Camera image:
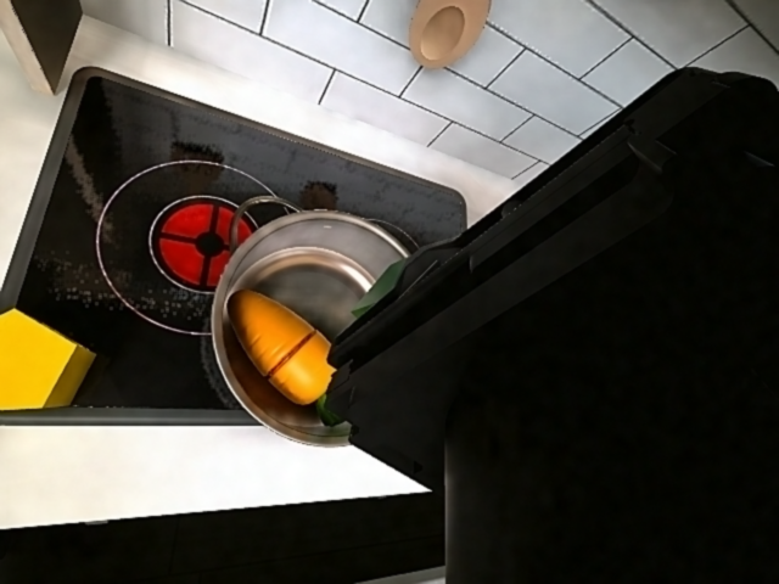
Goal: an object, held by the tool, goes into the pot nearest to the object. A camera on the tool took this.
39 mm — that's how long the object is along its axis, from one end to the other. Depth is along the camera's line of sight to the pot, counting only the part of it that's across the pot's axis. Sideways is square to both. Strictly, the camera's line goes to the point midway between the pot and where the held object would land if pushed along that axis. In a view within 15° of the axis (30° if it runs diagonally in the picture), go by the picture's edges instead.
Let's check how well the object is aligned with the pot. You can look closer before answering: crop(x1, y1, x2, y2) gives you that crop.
crop(60, 110, 500, 550)
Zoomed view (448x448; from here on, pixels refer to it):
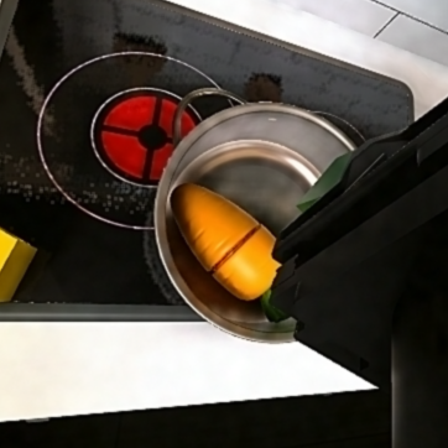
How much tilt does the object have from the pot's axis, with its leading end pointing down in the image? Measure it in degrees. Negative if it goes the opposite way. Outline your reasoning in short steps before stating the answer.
Leading end at (333, 199)
10 mm back along its center line: (344, 195)
If it were straight, that would be at (343, 195)
The difference has a component of 1.3 px down in the image
At about 2.02 px/mm, that's 1.3 / 2.02 = 0.6 mm
Its tail end leans asin(0.6 / 10) = 3° that way, so its leading end points up in the image
Final answer: -3
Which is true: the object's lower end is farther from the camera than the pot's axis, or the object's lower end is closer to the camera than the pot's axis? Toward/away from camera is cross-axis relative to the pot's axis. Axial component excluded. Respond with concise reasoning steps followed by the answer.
Leading end at (333, 199), pot at (287, 214)
Gap along the axis ≈ 9.3 mm
Pushed straight in, it lands at (325, 202)
Its miss has a component of 39.9 px farther from the camera
Scale that way ≈ 1.73 px/mm
Offset = 39.9 / 1.73 = 23.1 mm
Final answer: farther
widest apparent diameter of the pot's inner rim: 232 px
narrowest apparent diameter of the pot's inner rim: 217 px
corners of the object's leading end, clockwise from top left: (336, 158), (367, 193), (331, 243), (295, 205)
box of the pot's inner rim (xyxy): [163, 107, 382, 336]
